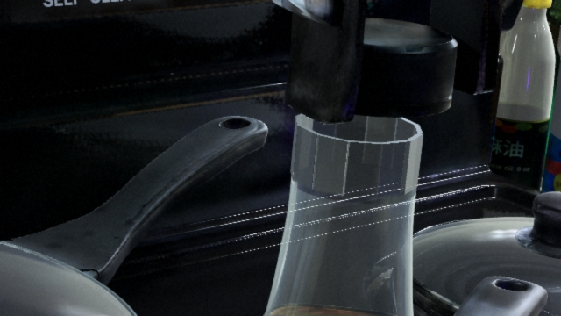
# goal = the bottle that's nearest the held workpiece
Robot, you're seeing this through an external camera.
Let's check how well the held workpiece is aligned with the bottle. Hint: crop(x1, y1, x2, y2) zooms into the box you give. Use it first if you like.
crop(210, 0, 520, 310)
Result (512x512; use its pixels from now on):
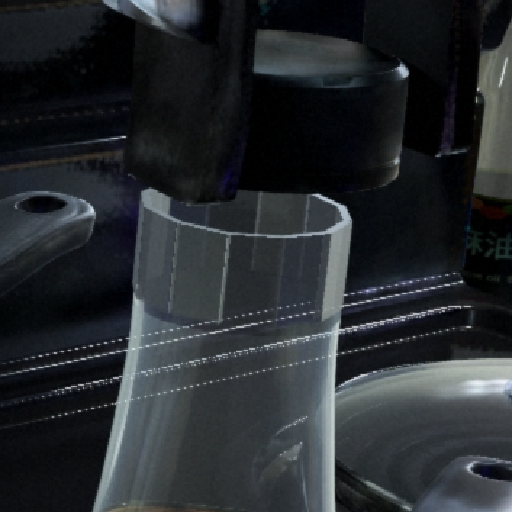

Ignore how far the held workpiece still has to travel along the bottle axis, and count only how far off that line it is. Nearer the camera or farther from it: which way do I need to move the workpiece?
Nearer the camera.

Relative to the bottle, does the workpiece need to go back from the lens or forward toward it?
Forward toward the lens, 2.6 mm.
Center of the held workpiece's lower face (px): [273, 169]
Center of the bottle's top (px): [246, 206]
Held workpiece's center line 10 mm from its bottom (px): [278, 109]
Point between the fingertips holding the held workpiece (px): [299, 165]
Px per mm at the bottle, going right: 6.2
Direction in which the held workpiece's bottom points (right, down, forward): [-0.07, 0.95, 0.29]
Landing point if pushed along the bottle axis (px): [269, 204]
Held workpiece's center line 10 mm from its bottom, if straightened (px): [279, 110]
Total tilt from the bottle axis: 1°
